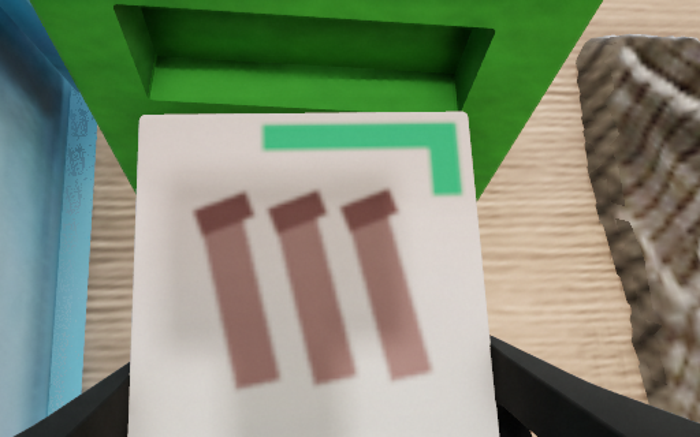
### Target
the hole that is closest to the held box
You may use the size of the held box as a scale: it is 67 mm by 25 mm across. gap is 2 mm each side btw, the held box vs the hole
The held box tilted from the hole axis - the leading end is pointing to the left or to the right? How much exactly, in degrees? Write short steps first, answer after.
Leading end at (306, 134)
50 mm back along its center line: (314, 363)
If it were straight, that would be at (296, 359)
The difference has a component of 18.4 px to the right
At about 5.1 px/mm, that's 18.4 / 5.1 = 3.6 mm
Its back end leans asin(3.6 / 50) = 4° that way, so its leading end points to the left
Answer: 4° left
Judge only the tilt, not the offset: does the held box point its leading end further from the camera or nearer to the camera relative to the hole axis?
Nearer
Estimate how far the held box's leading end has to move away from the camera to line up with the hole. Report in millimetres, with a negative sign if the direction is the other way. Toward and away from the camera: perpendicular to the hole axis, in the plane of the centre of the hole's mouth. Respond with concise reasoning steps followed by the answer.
Leading end at (306, 134), hole at (307, 67)
Gap along the axis ≈ 7.0 mm
Pushed straight in, it lands at (308, 108)
Its miss has a component of 40.4 px further from the camera
Scale that way ≈ 2.83 px/mm
Offset = 40.4 / 2.83 = 14.3 mm
Answer: -14.3
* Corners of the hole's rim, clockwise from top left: (111, 3), (496, 28), (458, 116), (148, 100)
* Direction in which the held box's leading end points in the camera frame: [-0.05, -0.97, 0.23]
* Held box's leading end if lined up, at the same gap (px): (306, 95)
